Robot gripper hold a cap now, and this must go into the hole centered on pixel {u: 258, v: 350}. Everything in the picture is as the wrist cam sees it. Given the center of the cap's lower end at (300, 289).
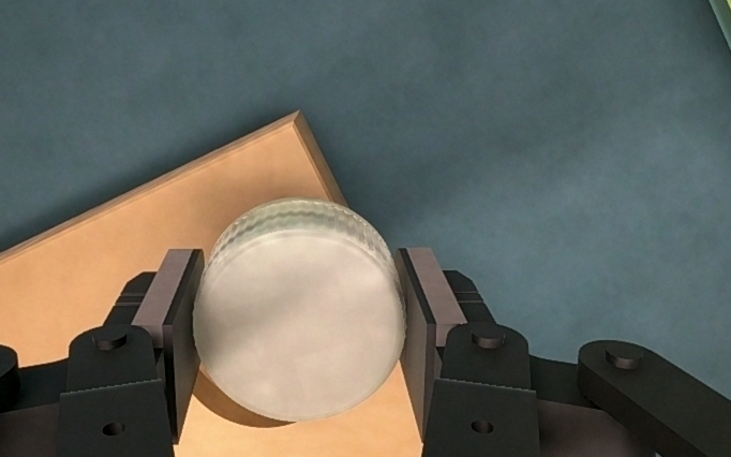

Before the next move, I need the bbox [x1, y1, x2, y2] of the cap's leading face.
[203, 196, 397, 377]

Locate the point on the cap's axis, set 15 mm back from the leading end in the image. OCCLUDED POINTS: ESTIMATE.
(299, 321)

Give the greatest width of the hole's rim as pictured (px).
173 px

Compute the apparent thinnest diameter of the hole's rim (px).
155 px

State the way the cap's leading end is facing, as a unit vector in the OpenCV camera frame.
[0.00, -0.23, 0.97]

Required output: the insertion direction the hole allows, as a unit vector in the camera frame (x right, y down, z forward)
[0.08, -0.23, 0.97]

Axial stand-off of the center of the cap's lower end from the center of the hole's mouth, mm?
23.8 mm

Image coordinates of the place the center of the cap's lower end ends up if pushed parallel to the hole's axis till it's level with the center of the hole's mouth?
(309, 250)

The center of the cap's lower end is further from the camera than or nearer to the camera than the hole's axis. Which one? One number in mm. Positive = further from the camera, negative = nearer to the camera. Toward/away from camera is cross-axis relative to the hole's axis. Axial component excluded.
-29.6

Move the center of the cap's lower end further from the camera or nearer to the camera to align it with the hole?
further

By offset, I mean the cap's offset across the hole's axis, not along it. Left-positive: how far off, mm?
-5.5 mm

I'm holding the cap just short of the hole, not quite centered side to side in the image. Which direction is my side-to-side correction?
Leftward.

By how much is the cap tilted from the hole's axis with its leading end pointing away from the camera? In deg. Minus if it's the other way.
+1
